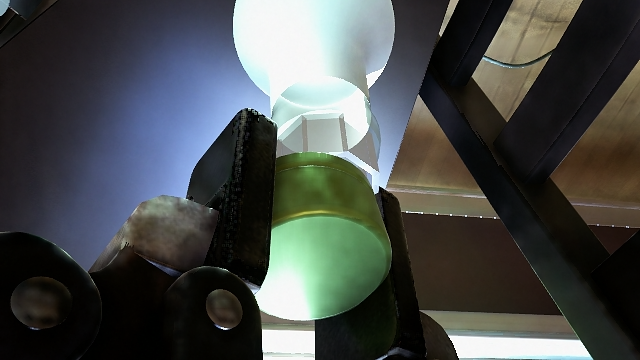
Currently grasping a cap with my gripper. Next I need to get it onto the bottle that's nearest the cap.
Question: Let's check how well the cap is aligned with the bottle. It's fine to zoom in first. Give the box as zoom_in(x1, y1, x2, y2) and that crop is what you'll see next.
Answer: zoom_in(200, 50, 490, 340)
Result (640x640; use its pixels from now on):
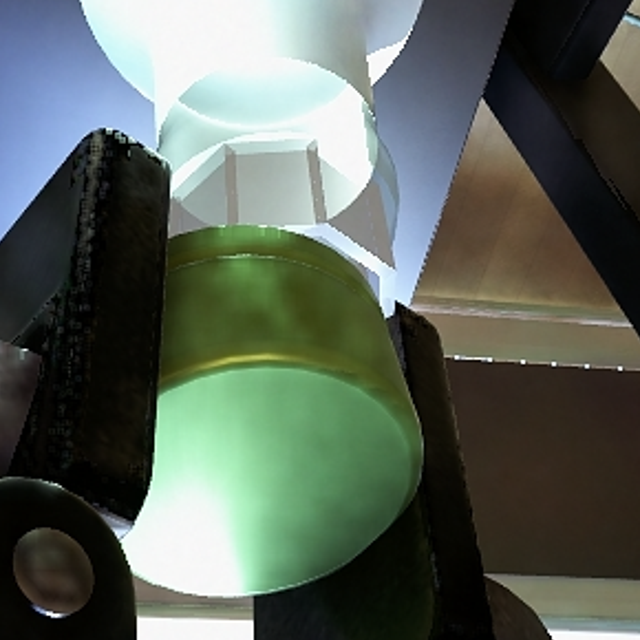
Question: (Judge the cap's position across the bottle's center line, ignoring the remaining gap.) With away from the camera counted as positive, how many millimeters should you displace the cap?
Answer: 0.7 mm
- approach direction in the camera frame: [-0.05, -0.69, 0.72]
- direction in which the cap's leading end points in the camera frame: [-0.12, -0.59, 0.80]
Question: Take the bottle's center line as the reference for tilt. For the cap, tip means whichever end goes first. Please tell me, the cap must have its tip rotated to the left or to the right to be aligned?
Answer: To the right.
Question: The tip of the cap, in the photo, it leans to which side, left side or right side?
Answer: left
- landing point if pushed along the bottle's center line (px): (229, 310)
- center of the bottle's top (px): (281, 312)
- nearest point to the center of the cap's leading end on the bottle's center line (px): (284, 356)
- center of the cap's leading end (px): (231, 354)
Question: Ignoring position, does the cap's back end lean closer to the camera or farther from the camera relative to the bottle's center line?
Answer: closer
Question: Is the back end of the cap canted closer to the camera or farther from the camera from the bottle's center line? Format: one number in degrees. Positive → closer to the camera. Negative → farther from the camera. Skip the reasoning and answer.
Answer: 7
